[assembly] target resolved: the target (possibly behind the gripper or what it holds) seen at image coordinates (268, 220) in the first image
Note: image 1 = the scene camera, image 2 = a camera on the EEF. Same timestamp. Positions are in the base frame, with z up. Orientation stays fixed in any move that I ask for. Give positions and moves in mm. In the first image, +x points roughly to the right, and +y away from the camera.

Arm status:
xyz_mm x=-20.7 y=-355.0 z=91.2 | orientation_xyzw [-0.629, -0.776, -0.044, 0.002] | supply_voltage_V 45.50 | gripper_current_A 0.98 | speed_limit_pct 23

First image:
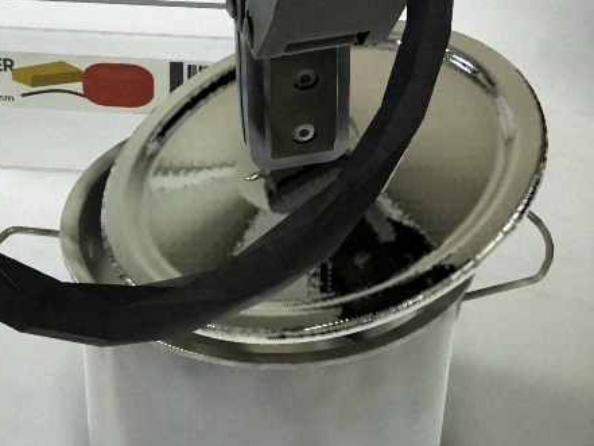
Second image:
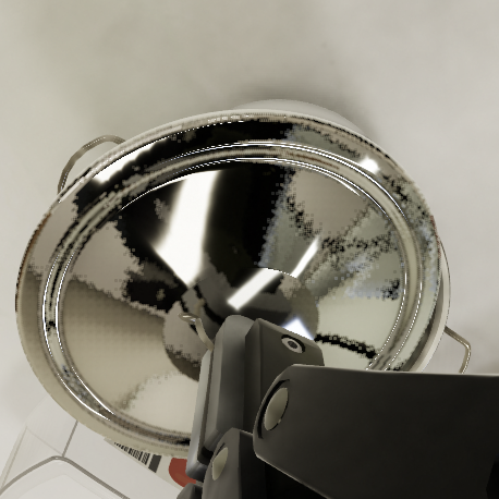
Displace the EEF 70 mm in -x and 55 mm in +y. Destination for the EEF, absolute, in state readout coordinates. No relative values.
x=-90.7 y=-300.0 z=91.2
